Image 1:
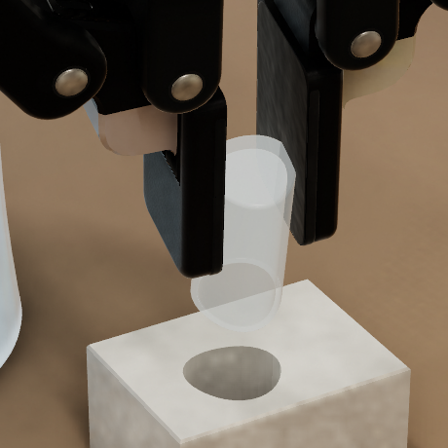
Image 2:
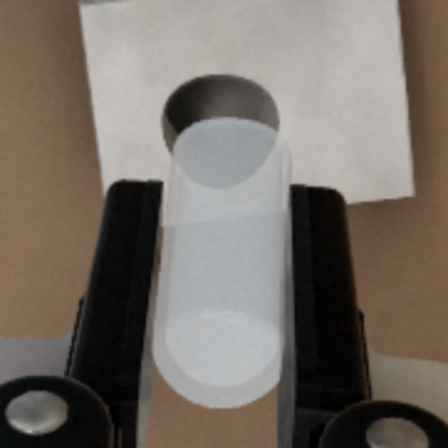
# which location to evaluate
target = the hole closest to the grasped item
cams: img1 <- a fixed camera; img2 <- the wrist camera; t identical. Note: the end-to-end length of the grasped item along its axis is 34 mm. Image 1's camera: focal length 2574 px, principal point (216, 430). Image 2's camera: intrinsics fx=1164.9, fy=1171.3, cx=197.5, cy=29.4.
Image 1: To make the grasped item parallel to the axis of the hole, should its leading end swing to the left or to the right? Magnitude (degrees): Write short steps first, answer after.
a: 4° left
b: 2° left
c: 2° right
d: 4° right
Leading end at (237, 294)
30 mm back along its center line: (250, 184)
If it were straight, that would be at (238, 137)
The difference has a component of 11.7 px to the right
At about 6.18 px/mm, that's 11.7 / 6.18 = 1.9 mm
Its back end leans asin(1.9 / 30) = 4° that way, so its leading end points to the left
Answer: d
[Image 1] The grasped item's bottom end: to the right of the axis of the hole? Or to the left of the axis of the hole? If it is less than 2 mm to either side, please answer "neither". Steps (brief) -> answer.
Leading end at (237, 294), hole at (233, 372)
Gap along the axis ≈ 16.0 mm
Pushed straight in, it lands at (237, 372)
Its miss has a component of 3.9 px to the right
Scale that way ≈ 5.76 px/mm
Offset = 3.9 / 5.76 = 0.7 mm
Answer: neither
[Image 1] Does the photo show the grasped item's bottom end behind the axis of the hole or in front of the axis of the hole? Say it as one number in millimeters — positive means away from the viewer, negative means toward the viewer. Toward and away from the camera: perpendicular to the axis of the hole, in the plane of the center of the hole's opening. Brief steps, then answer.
Image 1: leading end at (237, 294), hole at (233, 372)
Image 2: leading end at (231, 163), hole at (220, 129)
Let g be the gap along the axis, d the offset away from image 1's camera, and s the offset to the right in image 1
s ≈ 0.7 mm
In image 1 it looks 13.3 mm out along the axis: 0.83 g + 0.55 d = 13.3
In image 2 it looks 4.6 mm out along the axis: 0.26 g - 0.78 d + 0.57 s = 4.6
Solving: g = 16.0 mm, d = 0.0 mm
Answer: 0.0
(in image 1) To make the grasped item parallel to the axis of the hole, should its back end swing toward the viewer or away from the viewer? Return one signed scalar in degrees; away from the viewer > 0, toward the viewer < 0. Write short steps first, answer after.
If it were straight, the grasped item would be seen about 58° from end-on
It's seen about 36° from end-on
Its back end leans 58 - 36 = 22° toward the viewer, so its leading end points away from the viewer
Answer: +22
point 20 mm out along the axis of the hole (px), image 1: (233, 273)
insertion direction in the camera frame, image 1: [0.00, 0.82, 0.57]
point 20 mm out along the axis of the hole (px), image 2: (229, 168)
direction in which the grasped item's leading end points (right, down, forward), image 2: [0.06, -0.53, 0.85]
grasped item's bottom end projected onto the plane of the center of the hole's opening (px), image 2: (224, 132)
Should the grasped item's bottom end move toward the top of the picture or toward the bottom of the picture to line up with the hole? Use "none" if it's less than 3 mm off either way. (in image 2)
none
